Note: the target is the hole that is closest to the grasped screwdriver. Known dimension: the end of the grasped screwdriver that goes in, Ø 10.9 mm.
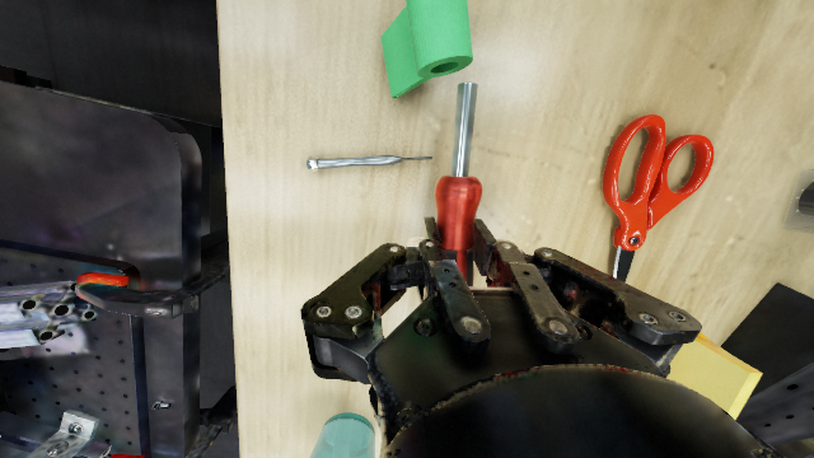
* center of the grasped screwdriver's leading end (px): (467, 84)
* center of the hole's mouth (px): (444, 67)
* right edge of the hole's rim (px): (458, 64)
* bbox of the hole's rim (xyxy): [430, 62, 458, 73]
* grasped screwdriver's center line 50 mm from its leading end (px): (459, 177)
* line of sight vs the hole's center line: 75°
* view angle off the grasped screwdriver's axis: 78°
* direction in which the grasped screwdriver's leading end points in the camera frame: [0.02, -0.95, -0.32]
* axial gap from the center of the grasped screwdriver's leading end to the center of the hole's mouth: 8.6 mm
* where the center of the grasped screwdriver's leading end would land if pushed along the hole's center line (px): (466, 66)
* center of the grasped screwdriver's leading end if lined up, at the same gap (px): (446, 86)
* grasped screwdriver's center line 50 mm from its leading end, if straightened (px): (477, 176)
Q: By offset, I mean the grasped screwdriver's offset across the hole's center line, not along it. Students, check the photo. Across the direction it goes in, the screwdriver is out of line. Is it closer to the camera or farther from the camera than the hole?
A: Farther
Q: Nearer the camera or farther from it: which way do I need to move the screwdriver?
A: Nearer the camera.
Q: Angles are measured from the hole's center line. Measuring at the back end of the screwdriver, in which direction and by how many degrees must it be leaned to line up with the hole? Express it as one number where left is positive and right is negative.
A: -12°
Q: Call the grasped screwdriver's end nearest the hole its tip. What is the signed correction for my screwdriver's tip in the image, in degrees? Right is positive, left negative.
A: -12°
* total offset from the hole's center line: 13.6 mm
